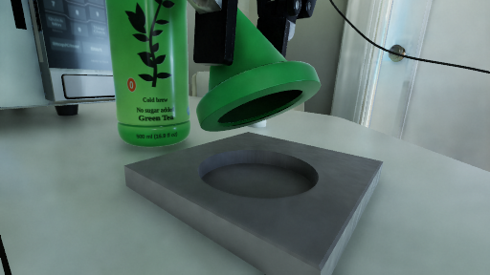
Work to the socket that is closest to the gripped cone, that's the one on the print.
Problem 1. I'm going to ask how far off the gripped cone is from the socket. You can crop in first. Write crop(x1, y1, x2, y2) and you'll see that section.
crop(140, 0, 390, 250)
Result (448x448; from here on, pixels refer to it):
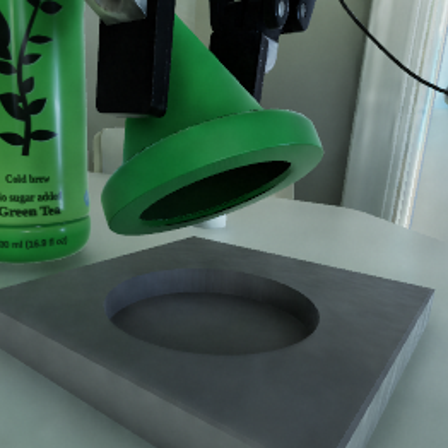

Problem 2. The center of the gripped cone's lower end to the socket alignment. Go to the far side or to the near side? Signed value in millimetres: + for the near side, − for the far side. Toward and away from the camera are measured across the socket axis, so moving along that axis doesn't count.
0.4

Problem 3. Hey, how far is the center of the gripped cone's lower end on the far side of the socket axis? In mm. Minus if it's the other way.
0.4

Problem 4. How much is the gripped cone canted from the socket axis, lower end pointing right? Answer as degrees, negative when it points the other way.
22

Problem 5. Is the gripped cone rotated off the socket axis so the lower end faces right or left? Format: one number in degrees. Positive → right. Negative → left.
22

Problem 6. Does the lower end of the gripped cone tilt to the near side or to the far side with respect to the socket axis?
Near side

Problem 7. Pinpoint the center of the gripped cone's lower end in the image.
(215, 197)

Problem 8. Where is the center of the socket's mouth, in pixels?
(210, 301)

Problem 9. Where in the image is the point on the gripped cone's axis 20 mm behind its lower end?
(195, 140)

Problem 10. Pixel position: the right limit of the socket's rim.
(316, 308)

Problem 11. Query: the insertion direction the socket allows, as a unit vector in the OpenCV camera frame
[-0.04, 0.96, 0.26]

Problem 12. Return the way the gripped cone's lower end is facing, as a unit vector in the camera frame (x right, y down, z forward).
[0.31, 0.94, -0.14]

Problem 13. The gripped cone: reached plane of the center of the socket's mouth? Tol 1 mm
No

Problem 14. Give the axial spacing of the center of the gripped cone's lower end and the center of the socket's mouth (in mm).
35.2

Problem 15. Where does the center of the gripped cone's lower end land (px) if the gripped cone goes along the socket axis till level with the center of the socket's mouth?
(209, 300)

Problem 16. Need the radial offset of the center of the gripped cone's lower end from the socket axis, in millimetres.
0.5
